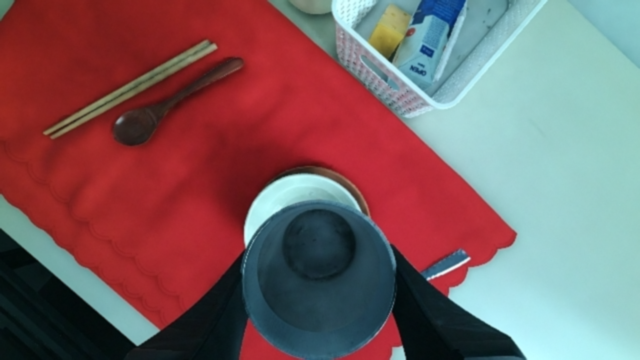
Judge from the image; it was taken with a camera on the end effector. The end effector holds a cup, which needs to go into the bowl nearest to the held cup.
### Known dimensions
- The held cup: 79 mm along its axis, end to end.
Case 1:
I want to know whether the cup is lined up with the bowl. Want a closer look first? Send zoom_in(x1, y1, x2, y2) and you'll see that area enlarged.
zoom_in(130, 80, 410, 360)
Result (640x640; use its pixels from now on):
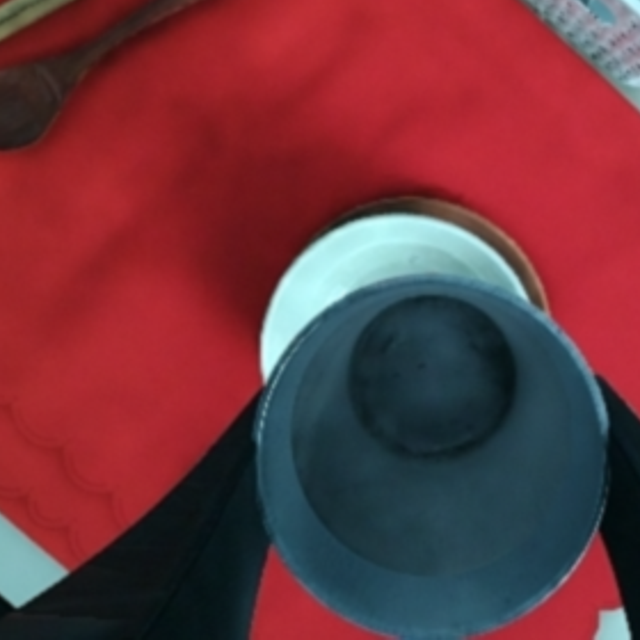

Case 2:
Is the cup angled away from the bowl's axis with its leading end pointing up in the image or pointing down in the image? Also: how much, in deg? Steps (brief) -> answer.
Leading end at (432, 374)
50 mm back along its center line: (432, 415)
If it were straight, that would be at (431, 430)
The difference has a component of 14.4 px up in the image
At about 3.73 px/mm, that's 14.4 / 3.73 = 3.9 mm
Its rear end leans asin(3.9 / 50) = 4° that way, so its leading end points down in the image
=> Down, 4 degrees

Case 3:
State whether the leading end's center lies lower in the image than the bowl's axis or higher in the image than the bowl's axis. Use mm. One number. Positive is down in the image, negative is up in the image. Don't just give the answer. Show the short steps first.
Leading end at (432, 374), bowl at (399, 353)
Gap along the axis ≈ 55.5 mm
Pushed straight in, it lands at (432, 339)
Its miss has a component of 14.6 px up in the image
Scale that way ≈ 2.17 px/mm
Offset = 14.6 / 2.17 = 6.7 mm
=> -6.7

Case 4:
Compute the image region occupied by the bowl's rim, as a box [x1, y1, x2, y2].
[267, 222, 530, 484]

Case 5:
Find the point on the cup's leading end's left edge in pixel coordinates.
(351, 375)

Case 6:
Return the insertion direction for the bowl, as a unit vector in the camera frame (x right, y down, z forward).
[0.00, -0.03, 1.00]
